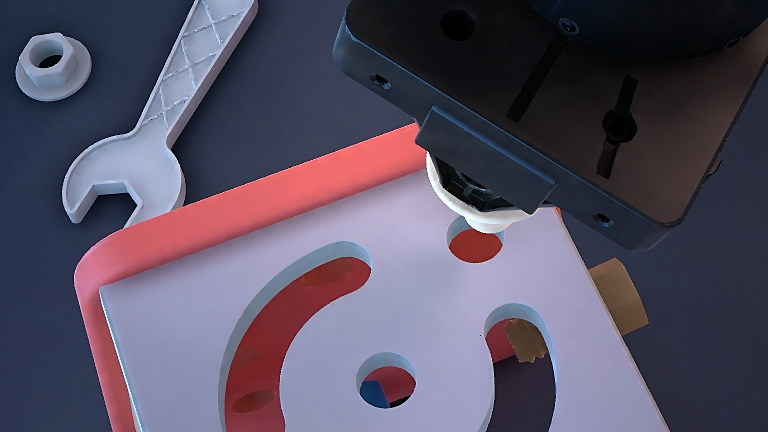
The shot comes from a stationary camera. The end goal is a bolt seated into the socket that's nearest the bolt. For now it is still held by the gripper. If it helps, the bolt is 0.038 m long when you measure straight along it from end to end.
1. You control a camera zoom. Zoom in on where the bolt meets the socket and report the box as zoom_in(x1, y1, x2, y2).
zoom_in(410, 160, 580, 330)
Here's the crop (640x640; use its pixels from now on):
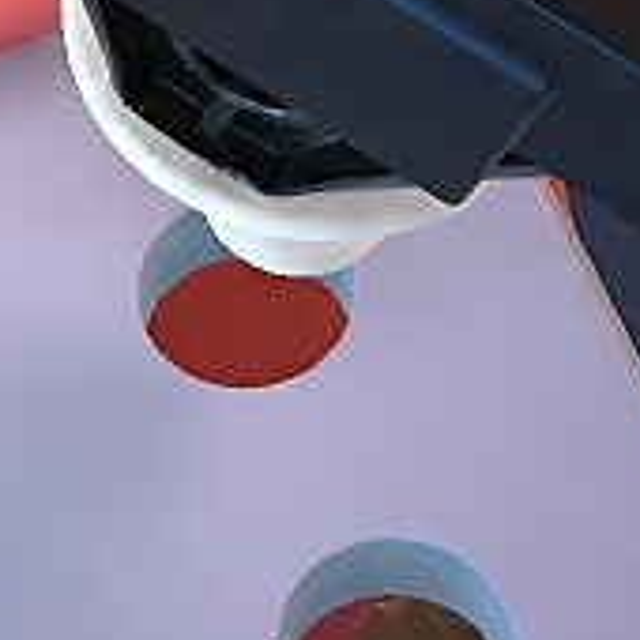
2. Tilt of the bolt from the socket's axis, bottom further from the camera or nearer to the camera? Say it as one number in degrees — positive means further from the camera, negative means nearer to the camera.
2
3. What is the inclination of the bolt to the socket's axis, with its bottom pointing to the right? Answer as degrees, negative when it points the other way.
-5
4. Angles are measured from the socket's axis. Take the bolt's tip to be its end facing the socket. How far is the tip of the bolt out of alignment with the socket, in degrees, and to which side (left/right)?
5 degrees, left
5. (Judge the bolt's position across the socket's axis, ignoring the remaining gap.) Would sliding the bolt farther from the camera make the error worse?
No
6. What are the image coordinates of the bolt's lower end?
(297, 199)
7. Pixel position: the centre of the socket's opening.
(245, 290)
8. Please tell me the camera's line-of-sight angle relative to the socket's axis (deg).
28°
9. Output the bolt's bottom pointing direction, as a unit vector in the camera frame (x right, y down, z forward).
[0.00, 0.46, 0.89]
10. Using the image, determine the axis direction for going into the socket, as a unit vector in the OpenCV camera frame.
[0.09, 0.48, 0.87]
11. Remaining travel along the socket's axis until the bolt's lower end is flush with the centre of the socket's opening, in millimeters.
18 mm
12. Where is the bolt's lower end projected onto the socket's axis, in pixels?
(236, 165)
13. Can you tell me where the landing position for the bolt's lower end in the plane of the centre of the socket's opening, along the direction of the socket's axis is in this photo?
(303, 324)
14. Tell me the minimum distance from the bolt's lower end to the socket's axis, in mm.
5 mm
